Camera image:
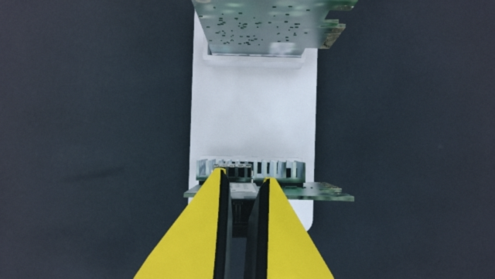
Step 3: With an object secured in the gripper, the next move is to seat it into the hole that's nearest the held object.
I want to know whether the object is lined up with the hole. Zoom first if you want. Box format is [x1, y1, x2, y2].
[190, 140, 290, 240]
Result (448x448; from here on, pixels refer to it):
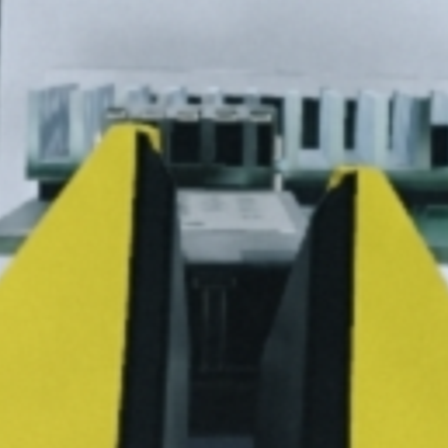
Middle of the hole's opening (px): (187, 180)
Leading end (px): (204, 242)
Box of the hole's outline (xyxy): [99, 118, 274, 241]
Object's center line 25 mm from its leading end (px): (207, 276)
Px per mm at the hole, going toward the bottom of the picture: 12.3
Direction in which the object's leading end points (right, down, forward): [-0.03, 0.01, 1.00]
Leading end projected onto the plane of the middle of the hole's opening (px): (206, 236)
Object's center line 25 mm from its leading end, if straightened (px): (195, 271)
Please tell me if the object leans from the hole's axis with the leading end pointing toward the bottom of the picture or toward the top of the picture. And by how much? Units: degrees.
1 deg up
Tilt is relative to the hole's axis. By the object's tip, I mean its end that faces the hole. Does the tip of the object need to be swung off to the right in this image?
Yes.
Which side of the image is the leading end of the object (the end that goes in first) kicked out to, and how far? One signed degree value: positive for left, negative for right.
2°
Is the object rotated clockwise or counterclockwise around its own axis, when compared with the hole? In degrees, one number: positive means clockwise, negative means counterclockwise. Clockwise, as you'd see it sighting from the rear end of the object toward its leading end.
0
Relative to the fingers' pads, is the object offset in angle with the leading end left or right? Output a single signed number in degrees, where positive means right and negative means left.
1
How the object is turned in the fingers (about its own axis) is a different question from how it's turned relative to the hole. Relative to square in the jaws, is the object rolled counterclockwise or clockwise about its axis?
Counterclockwise
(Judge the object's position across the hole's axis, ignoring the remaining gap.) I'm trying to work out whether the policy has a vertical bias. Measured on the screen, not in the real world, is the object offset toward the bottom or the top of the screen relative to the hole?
Bottom
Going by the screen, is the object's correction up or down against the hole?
The correction is up on the screen.
